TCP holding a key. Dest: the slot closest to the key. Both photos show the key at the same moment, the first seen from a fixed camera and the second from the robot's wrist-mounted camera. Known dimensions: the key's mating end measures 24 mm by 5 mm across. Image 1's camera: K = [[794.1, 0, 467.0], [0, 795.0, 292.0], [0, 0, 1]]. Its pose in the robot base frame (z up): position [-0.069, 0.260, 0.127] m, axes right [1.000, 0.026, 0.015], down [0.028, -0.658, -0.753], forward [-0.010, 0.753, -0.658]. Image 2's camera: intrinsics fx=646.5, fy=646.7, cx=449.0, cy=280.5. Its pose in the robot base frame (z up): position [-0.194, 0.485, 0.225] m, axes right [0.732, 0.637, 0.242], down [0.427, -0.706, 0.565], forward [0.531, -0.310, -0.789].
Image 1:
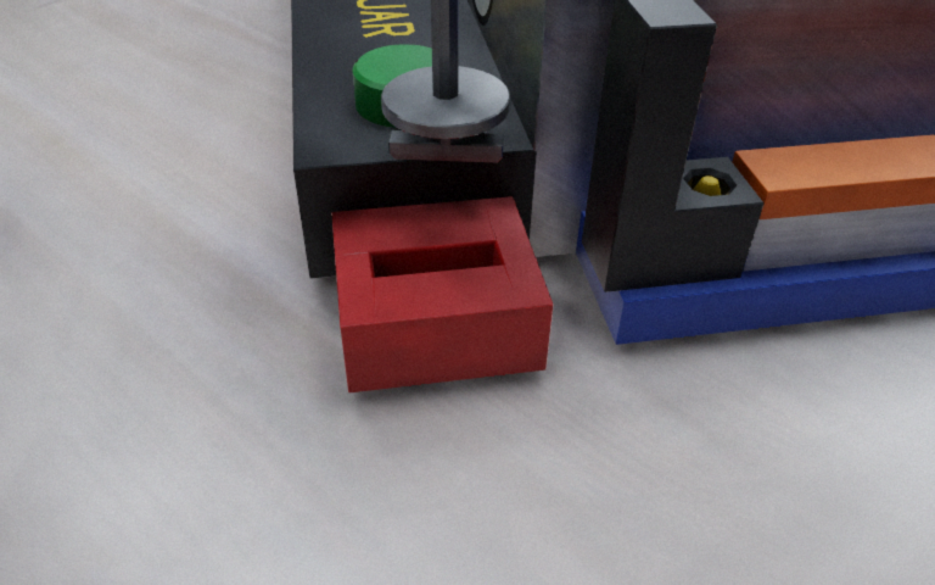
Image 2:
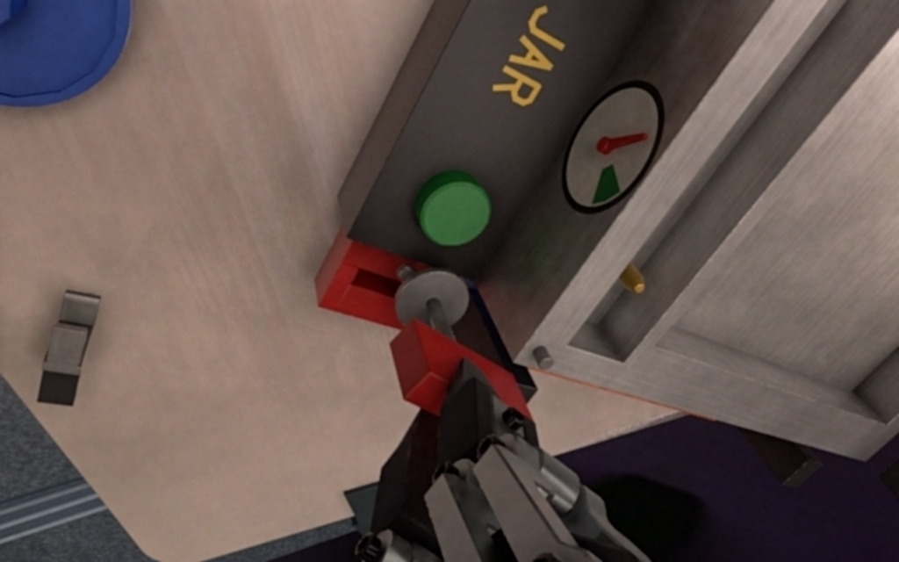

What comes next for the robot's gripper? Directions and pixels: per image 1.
Roll the key 13° anticlockwise, as seen from its back end. Shift the key 2.4 mm to the left and 16.2 mm toward the viewer. Then slide it straight in.

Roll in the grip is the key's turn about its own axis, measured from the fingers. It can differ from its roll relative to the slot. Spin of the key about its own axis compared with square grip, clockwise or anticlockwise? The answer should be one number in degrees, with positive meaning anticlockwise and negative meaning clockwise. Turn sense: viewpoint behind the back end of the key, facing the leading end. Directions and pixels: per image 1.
0
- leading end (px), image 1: (446, 157)
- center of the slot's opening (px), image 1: (436, 258)
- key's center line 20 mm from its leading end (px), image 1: (445, 70)
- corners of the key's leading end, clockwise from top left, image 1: (393, 150), (501, 154), (501, 165), (390, 161)
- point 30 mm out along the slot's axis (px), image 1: (434, 132)
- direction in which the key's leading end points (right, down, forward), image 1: [-0.01, 0.75, 0.66]
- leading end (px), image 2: (424, 279)
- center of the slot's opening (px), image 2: (386, 286)
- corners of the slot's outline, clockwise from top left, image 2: (359, 268), (421, 288), (412, 303), (350, 284)
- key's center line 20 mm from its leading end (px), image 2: (436, 312)
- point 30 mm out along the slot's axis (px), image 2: (401, 335)
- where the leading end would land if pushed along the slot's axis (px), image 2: (416, 257)
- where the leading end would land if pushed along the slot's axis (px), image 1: (446, 213)
